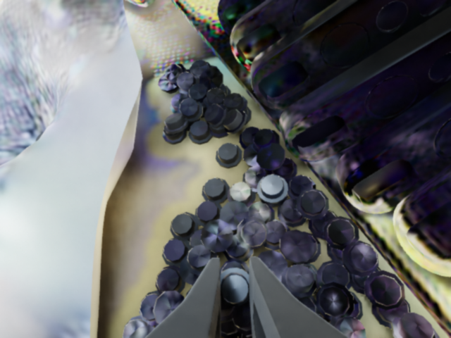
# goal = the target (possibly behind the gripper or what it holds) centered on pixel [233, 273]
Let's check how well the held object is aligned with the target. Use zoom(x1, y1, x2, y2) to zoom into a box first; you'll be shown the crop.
zoom(190, 238, 290, 338)
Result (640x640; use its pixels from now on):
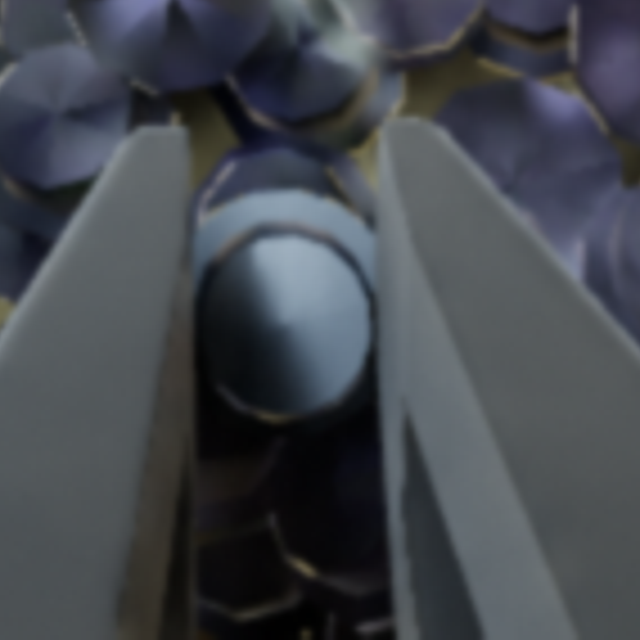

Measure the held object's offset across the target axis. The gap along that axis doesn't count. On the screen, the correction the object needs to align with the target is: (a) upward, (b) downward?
(a) upward

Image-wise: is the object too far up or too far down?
Too far down

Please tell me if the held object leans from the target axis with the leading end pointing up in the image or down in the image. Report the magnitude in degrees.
Up, 17°

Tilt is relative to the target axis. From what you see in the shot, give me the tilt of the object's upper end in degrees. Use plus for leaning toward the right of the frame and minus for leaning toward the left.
11°

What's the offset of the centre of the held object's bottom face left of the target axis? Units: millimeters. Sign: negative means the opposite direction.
-1.6

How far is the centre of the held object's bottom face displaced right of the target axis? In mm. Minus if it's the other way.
1.6
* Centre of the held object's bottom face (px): (282, 308)
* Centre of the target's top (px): (273, 228)
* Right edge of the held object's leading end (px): (400, 301)
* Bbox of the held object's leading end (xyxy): [166, 188, 398, 431]
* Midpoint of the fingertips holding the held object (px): (284, 216)
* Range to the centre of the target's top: 13.4 cm

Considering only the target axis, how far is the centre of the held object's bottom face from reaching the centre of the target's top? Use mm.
Can't tell exactly when looking along the axis: probably 0 to 11 mm. A look from the side would settle it.
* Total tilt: 20°
